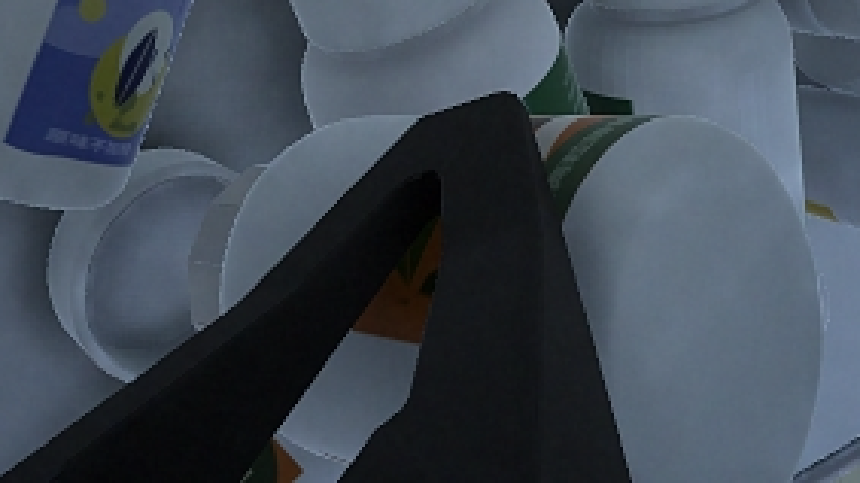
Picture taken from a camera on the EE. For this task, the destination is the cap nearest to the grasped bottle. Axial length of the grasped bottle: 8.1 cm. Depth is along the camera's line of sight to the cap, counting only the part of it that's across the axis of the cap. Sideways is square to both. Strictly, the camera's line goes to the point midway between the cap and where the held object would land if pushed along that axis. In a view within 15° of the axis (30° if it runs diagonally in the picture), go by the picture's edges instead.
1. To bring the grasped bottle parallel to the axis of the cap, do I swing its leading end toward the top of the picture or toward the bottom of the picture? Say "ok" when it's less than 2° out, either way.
Up
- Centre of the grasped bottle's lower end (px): (281, 269)
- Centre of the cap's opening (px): (183, 276)
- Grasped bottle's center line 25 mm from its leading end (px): (384, 285)
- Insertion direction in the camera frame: [-0.58, -0.09, 0.81]
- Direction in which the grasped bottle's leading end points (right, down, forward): [-0.66, 0.11, 0.75]
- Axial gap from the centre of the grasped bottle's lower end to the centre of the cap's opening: 29 mm
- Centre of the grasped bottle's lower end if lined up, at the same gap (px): (265, 335)
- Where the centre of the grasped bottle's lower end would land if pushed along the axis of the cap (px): (198, 217)
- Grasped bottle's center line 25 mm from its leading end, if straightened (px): (370, 325)
